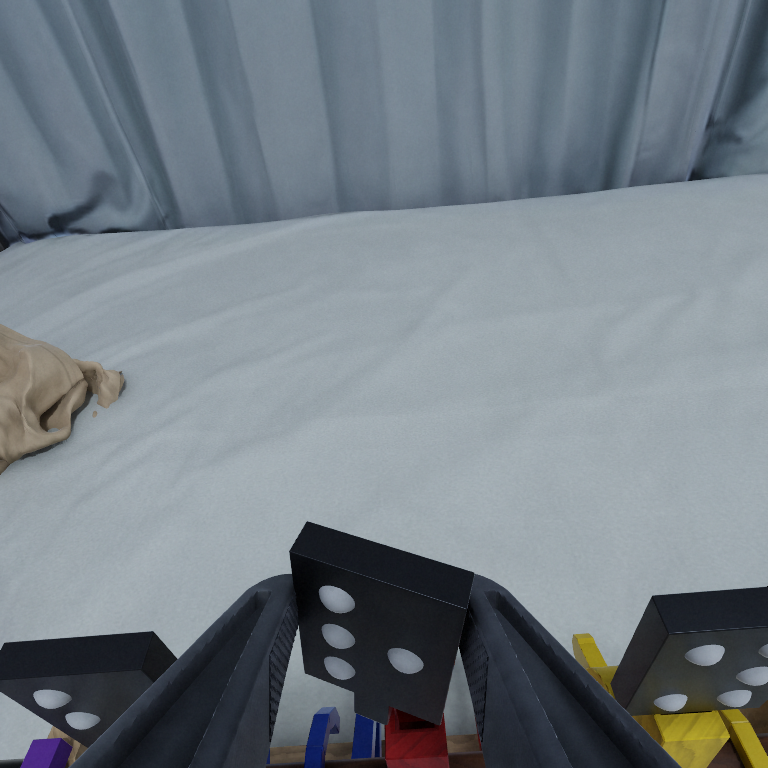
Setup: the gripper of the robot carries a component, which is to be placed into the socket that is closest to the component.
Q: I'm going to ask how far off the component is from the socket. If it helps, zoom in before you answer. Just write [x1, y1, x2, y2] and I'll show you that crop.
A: [240, 538, 470, 768]
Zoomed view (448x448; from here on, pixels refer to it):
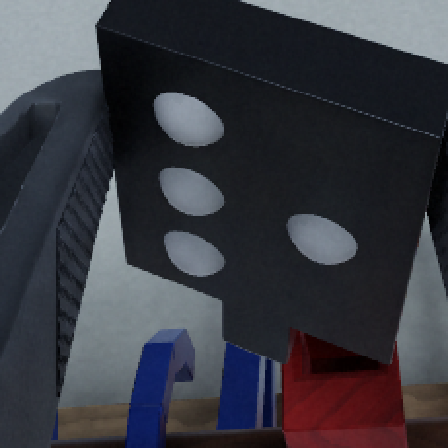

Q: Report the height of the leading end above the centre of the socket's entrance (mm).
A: 4

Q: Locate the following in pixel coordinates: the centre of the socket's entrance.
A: x=338, y=339

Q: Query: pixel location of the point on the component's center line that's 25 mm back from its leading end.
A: x=265, y=235

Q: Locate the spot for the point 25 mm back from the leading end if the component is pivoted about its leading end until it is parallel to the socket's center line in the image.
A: x=230, y=240

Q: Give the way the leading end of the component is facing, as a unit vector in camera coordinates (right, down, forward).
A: [-0.03, 0.81, 0.58]

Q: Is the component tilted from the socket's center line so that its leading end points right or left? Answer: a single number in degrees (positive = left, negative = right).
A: 8.1

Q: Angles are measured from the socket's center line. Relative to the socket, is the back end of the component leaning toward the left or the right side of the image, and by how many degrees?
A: Toward the right side, 8.1 degrees

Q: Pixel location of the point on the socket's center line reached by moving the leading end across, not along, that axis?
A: x=335, y=325

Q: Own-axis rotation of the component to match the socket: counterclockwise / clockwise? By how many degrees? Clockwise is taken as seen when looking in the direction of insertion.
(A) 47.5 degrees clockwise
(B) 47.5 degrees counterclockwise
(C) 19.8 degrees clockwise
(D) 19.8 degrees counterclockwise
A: D

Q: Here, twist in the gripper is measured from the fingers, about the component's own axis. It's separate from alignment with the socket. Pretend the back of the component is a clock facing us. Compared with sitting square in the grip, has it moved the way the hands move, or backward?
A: It has moved the way the hands move, 19.1°.

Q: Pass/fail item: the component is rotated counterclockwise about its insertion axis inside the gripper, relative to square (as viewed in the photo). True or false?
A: False

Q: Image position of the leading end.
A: x=260, y=340

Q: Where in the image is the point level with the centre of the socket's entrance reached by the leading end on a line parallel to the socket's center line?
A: x=265, y=355
